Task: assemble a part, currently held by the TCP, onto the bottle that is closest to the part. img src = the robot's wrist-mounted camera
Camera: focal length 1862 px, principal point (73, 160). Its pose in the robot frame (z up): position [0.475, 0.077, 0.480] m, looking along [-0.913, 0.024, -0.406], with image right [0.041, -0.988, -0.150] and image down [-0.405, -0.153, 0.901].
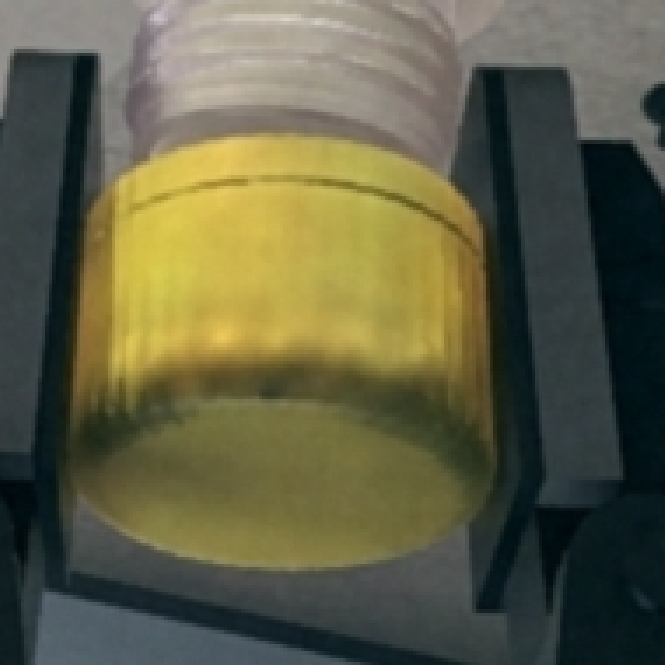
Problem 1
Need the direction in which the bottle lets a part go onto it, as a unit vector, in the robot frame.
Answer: [0.00, 0.00, -1.00]
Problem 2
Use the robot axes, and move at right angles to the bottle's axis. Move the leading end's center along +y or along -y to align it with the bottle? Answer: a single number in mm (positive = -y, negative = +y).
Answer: 0
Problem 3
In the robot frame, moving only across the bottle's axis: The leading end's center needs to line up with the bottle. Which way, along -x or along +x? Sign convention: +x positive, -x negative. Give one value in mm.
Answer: -2
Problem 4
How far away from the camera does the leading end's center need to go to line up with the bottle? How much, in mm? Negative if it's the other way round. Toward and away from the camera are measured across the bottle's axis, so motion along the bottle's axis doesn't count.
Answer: 2
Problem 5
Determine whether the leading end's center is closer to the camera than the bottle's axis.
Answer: Yes
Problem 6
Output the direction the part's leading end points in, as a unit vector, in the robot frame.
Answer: [-0.17, 0.07, -0.98]
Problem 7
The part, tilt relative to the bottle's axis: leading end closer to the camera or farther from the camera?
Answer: Farther
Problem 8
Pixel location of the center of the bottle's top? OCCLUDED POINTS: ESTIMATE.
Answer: (284, 176)
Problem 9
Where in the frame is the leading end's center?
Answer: (280, 241)
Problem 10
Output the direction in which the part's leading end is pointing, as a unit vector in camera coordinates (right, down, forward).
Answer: [0.07, -0.83, 0.55]
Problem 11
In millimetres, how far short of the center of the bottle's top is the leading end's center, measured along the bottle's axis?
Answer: 6 mm
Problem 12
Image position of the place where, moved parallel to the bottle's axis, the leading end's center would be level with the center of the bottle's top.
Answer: (289, 167)
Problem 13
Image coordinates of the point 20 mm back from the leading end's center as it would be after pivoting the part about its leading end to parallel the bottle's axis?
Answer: (252, 491)
